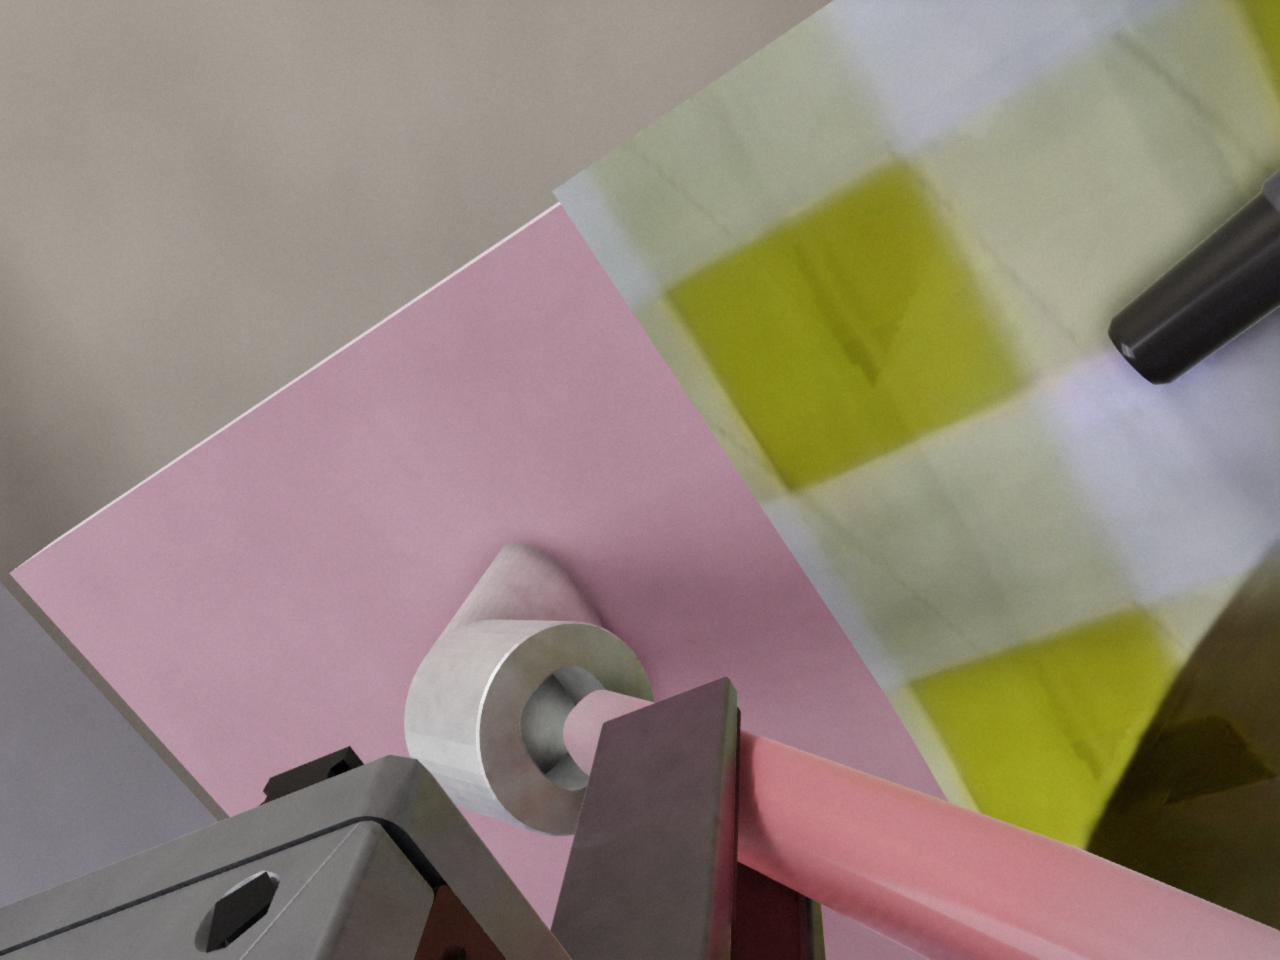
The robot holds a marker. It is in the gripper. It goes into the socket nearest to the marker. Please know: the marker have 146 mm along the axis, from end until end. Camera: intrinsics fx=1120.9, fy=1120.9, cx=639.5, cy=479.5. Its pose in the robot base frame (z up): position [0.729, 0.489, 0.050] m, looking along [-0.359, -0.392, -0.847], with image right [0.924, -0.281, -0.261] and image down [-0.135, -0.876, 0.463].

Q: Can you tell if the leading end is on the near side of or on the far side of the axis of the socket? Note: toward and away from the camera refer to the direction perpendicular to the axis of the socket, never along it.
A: Far side

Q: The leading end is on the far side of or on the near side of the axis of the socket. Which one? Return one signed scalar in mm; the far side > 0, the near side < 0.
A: 1.6

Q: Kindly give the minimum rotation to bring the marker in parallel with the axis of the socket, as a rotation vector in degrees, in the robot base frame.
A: [-4, 5, 4]

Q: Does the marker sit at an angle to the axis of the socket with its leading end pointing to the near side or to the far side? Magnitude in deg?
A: 0 degrees

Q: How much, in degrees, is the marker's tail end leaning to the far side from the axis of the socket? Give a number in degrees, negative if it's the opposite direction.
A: 0

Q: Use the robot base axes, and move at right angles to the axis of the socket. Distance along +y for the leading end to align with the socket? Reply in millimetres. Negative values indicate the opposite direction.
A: 1.2

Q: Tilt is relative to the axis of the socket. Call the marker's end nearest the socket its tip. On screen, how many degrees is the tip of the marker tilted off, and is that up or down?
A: 7°, up

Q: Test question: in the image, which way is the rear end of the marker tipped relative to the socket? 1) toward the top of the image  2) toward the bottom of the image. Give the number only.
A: 2

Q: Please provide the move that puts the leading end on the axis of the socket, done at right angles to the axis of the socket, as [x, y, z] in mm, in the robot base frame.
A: [-0.8, 1.2, 0.8]

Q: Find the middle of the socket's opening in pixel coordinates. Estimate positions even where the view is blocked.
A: x=572, y=727

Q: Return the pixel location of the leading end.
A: x=596, y=732

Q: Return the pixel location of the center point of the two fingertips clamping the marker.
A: x=708, y=776

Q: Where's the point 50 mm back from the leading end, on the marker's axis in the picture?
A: x=769, y=806

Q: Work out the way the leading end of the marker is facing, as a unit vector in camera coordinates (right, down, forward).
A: [-0.55, -0.03, 0.84]

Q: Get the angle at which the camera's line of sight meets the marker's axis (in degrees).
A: 34 degrees

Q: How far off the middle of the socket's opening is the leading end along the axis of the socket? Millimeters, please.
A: 6.1 mm

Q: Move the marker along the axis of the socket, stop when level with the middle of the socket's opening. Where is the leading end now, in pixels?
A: x=579, y=729
